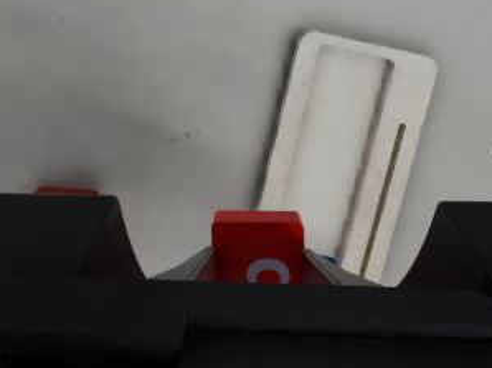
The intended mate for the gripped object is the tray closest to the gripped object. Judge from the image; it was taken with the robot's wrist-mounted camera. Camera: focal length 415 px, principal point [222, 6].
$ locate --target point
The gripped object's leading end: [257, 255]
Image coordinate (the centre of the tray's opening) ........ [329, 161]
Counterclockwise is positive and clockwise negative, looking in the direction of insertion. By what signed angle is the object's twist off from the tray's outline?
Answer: +14°
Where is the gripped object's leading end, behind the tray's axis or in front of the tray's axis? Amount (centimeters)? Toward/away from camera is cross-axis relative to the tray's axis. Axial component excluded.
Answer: 0.82 cm behind
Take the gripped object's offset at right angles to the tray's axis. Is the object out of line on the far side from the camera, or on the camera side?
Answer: On the far side from the camera, 8.2 mm.
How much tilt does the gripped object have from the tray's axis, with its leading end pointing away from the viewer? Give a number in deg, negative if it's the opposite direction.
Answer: 7
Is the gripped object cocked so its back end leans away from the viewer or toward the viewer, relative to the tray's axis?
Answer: toward
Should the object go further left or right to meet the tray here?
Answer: right
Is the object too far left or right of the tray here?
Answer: left
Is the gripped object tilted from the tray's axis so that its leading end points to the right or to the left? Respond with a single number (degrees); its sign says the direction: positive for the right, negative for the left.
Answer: -2
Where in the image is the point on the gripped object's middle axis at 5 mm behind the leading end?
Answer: [258, 263]
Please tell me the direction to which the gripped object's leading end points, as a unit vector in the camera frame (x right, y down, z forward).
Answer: [0.06, 0.04, 1.00]
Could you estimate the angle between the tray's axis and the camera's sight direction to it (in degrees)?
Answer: 27
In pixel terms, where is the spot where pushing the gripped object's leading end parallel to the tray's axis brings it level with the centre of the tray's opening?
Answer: [255, 192]
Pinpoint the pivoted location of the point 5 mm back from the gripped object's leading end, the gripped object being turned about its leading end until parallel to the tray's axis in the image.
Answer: [258, 264]
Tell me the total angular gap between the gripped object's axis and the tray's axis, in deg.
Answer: 7
